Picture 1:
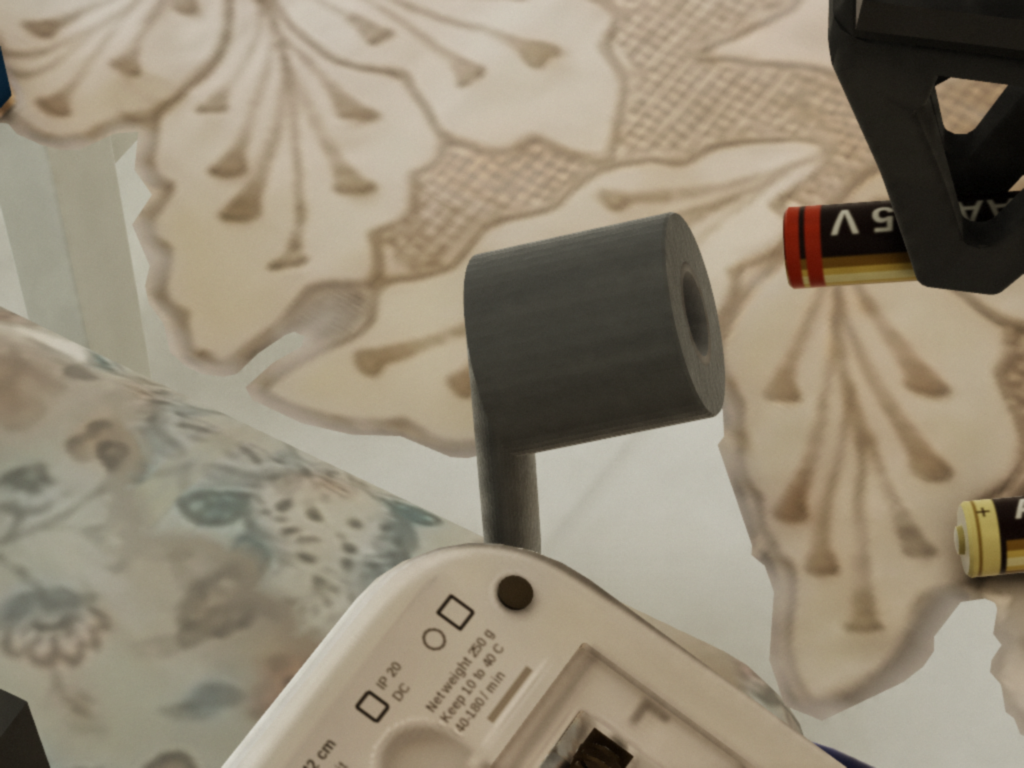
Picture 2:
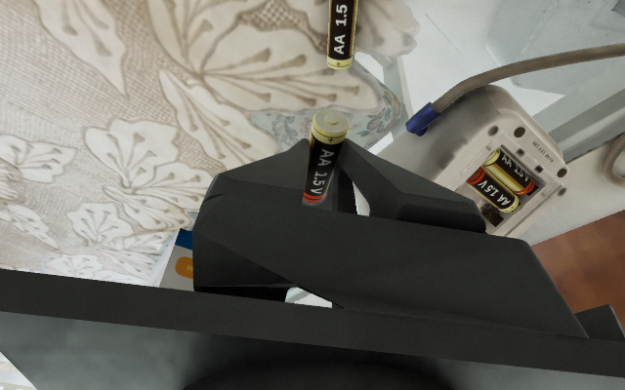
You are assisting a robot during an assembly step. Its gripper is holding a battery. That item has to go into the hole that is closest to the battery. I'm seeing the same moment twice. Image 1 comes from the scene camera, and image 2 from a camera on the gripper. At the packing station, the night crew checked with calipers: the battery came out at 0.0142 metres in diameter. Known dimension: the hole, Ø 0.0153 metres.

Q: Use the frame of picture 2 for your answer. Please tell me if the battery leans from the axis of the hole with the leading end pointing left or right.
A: Left
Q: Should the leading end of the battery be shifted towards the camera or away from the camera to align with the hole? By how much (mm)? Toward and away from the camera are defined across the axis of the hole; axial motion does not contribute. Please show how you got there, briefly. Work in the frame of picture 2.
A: Picture 2: leading end at (311, 191), hole at (312, 190)
Picture 1: leading end at (786, 248), hole at (695, 313)
Let g be the gap along the axis, d the offset away from picture 2's camera, and s the offset to the right in picture 2
s ≈ 0.0 mm
In picture 2 it looks -0.5 mm out along the axis: 0.45 g + 0.9 d = -0.5
In picture 1 it looks 17.6 mm out along the axis: 0.98 g + 0.14 d - 0.16 s = 17.6
Solving: g = 19.4 mm, d = -10.3 mm
Final answer: Away, 10.3 mm
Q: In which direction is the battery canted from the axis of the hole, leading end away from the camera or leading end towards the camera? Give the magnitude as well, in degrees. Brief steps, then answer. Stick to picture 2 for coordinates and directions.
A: If it were straight, the battery would be seen about 26° from end-on
It's seen about 36° from end-on
Its rear end leans 36 - 26 = 10° away from the camera, so its leading end points towards the camera
Final answer: Towards, 10°
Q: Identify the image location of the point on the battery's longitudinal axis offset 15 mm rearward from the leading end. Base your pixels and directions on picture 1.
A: (873, 242)
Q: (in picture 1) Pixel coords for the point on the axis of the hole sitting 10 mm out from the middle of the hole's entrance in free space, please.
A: (750, 302)
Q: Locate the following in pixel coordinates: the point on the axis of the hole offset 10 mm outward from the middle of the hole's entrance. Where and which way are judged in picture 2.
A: (313, 182)
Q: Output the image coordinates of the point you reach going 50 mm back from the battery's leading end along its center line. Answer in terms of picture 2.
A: (332, 118)
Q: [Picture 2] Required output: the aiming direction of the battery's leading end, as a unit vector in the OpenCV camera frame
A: [-0.16, 0.55, 0.82]
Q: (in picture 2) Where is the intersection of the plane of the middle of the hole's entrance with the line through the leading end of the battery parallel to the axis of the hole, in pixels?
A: (308, 206)
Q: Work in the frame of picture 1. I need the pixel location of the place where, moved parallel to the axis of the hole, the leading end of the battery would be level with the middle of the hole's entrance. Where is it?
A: (678, 271)
